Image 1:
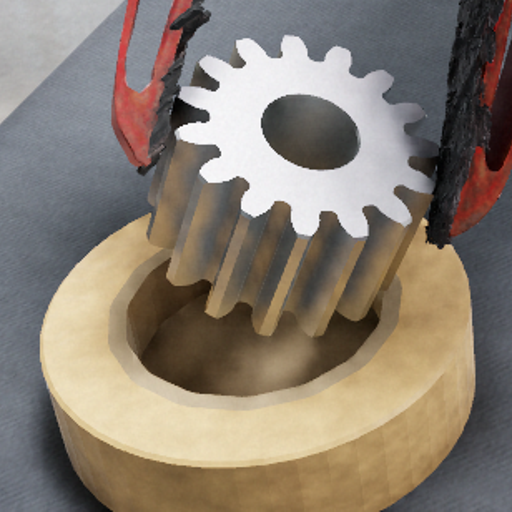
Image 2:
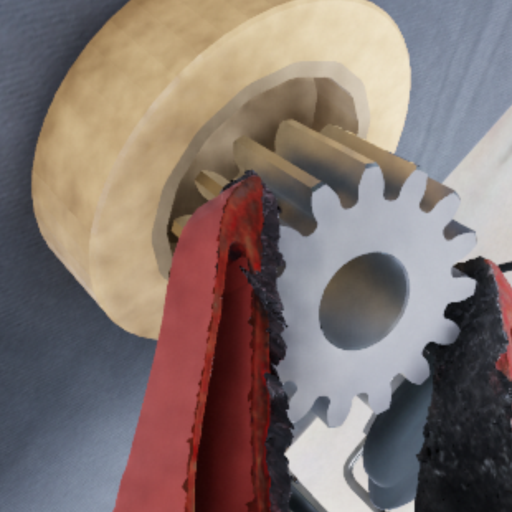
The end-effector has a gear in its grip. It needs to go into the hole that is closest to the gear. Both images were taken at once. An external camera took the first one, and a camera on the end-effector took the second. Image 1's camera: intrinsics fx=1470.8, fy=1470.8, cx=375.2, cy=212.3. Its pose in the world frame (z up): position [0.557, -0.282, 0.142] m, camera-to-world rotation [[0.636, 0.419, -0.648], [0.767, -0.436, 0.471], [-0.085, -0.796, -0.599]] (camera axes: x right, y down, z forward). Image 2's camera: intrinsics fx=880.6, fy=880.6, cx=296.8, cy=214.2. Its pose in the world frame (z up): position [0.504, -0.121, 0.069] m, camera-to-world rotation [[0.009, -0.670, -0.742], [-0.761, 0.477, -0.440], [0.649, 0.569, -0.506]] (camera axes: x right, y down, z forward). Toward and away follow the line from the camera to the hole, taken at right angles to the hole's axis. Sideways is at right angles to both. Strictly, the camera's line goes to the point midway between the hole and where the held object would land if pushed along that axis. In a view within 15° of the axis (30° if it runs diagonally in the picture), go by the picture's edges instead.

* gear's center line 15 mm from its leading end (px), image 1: (294, 174)
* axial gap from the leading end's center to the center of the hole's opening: 11.7 mm
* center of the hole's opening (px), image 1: (254, 305)
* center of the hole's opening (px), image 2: (268, 184)
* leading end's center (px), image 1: (272, 233)
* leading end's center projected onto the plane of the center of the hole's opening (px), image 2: (242, 202)
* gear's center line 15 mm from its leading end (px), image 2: (329, 274)
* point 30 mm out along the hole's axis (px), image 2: (386, 286)
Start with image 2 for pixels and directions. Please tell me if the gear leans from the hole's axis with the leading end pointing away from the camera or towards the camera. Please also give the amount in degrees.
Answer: 24 deg away
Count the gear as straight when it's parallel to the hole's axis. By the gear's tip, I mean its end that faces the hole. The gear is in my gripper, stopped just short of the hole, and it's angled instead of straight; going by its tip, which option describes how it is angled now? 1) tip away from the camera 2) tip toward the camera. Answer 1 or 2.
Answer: 1
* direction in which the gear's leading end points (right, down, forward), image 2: [-0.48, -0.33, 0.81]
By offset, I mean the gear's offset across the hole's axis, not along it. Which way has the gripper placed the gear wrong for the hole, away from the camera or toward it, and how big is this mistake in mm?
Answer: Toward the camera, 2.5 mm.
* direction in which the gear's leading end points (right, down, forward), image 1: [-0.29, 0.63, 0.72]
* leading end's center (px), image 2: (285, 240)
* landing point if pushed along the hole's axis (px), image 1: (280, 287)
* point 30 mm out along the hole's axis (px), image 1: (228, 159)
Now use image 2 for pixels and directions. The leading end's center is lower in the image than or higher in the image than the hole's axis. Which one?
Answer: lower
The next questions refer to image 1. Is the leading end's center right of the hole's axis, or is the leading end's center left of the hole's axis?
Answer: right
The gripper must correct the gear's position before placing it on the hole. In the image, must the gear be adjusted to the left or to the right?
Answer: To the left
